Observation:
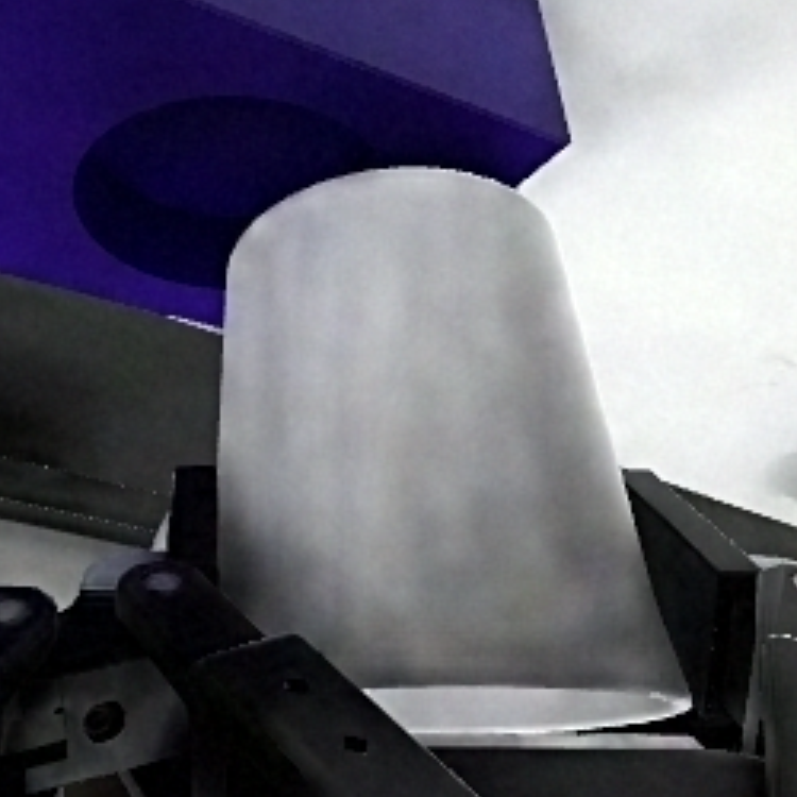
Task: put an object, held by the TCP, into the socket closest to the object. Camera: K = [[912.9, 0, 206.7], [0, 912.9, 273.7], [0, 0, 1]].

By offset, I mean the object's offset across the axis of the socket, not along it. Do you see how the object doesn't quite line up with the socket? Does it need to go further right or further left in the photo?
It needs to go further left.
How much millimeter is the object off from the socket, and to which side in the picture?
31.1 mm to the right
